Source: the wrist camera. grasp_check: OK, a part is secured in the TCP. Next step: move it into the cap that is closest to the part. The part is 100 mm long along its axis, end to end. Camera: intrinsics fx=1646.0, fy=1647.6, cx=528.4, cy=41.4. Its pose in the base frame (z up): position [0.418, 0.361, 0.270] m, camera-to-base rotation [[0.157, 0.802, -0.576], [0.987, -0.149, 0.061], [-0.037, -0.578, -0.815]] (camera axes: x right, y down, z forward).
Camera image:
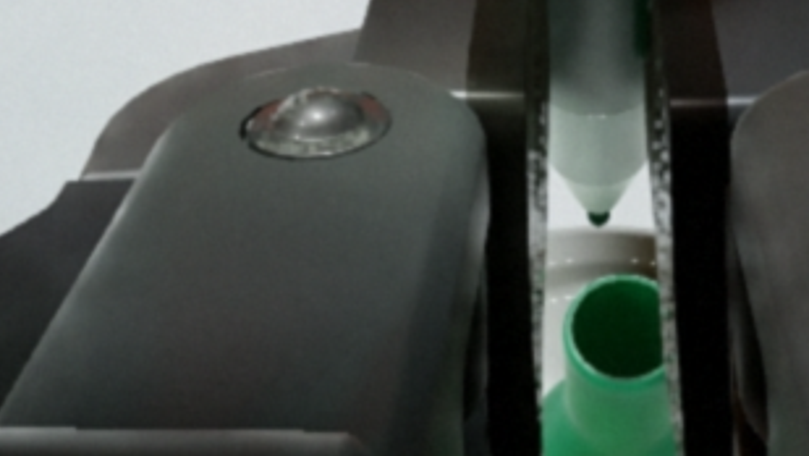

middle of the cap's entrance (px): (624, 328)
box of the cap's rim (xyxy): [570, 279, 678, 378]
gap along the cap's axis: 14.1 mm
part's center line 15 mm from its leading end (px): (597, 130)
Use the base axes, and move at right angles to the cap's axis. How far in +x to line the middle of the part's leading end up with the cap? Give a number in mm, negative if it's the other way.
2.5
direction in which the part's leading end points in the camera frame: [0.04, 0.57, 0.82]
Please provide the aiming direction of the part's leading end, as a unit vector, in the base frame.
[-0.01, 0.01, -1.00]
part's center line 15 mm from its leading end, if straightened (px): (598, 128)
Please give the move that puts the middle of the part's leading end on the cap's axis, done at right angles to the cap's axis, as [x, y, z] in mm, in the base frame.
[2.5, 1.8, 0.0]
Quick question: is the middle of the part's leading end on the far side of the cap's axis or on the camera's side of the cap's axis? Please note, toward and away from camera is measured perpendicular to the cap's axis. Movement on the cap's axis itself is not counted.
far side
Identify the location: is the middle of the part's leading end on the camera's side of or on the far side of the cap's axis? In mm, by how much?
2.1 mm to the far side
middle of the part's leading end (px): (598, 228)
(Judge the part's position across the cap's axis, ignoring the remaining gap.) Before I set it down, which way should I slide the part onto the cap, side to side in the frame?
Right
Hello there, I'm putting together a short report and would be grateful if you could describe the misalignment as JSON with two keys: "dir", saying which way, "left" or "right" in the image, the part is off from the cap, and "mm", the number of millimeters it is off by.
{"dir": "left", "mm": 2.3}
